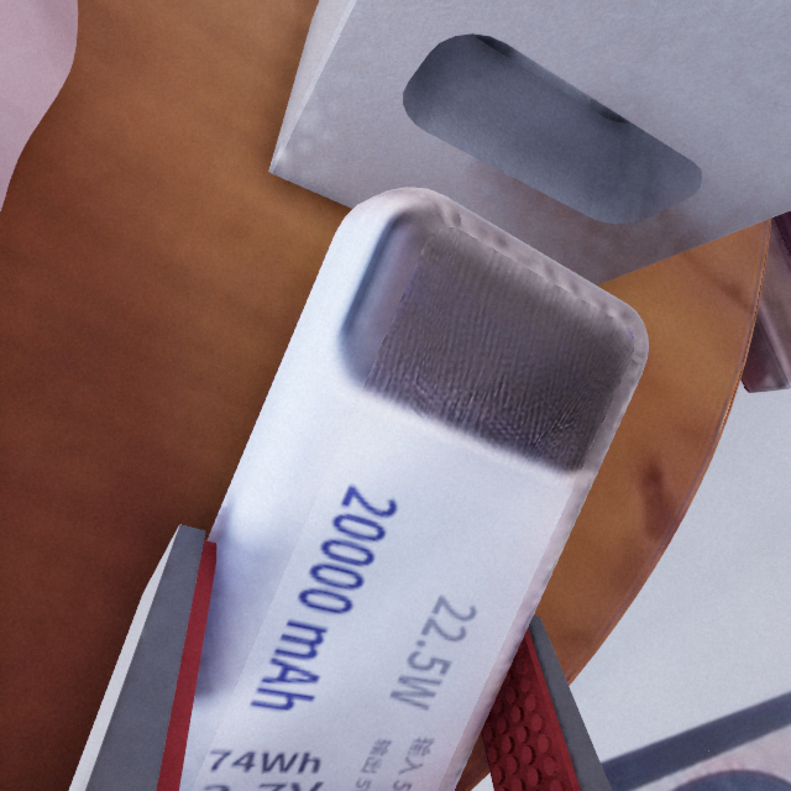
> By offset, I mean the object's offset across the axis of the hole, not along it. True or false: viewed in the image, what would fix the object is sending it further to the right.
True

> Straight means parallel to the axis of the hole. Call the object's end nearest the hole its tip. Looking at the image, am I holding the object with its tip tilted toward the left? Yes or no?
No

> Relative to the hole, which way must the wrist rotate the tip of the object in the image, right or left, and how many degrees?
Left, 14.2 degrees

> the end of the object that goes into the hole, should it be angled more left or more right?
left

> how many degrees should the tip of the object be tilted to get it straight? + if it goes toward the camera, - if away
-12.6°

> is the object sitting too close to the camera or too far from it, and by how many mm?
too close to the camera, 5.1 mm

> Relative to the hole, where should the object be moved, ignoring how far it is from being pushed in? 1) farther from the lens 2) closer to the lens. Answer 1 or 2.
1

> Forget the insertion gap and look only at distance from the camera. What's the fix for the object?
Move it away from the camera.
